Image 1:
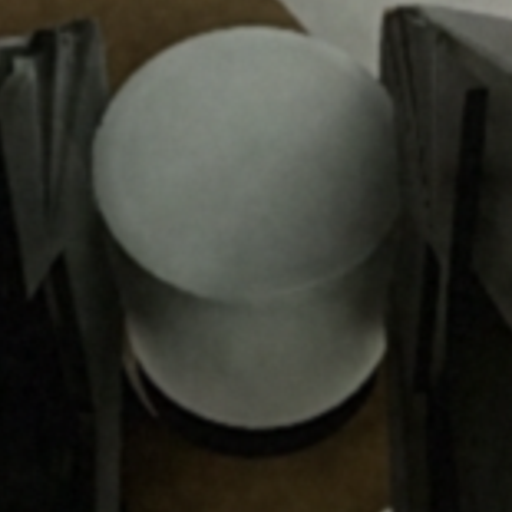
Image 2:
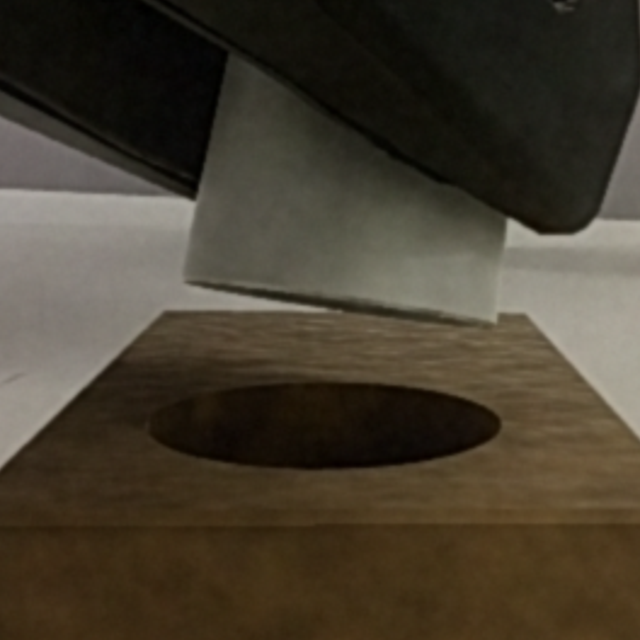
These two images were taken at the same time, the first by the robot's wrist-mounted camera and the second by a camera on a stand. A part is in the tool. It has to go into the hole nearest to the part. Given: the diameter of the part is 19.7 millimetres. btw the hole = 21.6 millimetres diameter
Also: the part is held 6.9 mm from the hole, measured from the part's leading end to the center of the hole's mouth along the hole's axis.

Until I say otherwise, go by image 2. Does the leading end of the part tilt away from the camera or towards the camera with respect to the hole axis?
Towards
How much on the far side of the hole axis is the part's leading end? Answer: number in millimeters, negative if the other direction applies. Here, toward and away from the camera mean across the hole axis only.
-0.1
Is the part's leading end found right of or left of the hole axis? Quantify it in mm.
Right, 0.5 mm
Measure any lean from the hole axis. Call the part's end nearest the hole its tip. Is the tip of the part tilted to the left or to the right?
The tip is tilted to the left.
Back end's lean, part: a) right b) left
a
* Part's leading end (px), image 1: x=259, y=298
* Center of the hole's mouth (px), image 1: x=254, y=317
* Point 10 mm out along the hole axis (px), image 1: x=252, y=294
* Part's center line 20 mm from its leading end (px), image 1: x=251, y=163
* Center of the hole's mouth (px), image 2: x=326, y=419
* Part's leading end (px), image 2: x=338, y=305
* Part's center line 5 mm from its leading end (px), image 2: x=351, y=225
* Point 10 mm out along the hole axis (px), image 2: x=331, y=254
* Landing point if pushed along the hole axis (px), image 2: x=335, y=419
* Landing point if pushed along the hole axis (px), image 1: x=260, y=314
